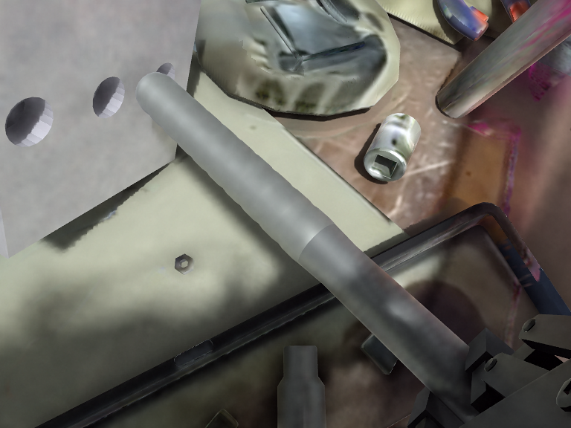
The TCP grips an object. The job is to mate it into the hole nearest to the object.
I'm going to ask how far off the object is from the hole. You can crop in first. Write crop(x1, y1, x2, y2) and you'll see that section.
crop(40, 0, 300, 260)
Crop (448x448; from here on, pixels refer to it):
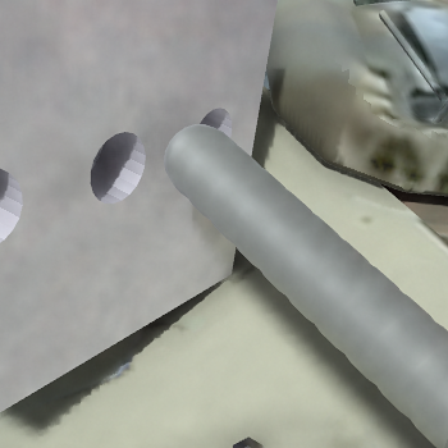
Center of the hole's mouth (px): (119, 168)
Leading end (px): (192, 152)
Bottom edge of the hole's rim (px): (103, 203)
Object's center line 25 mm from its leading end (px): (251, 208)
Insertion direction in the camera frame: [-0.88, -0.46, 0.13]
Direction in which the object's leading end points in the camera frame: [-0.67, -0.63, 0.39]
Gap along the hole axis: 15.6 mm
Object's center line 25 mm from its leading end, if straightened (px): (281, 197)
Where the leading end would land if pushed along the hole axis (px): (138, 125)
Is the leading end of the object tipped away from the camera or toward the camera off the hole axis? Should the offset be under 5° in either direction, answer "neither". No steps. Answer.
Away
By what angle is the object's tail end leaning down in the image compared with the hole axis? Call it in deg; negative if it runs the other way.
13
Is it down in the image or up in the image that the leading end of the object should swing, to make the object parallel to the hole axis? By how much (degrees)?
Down, 13°
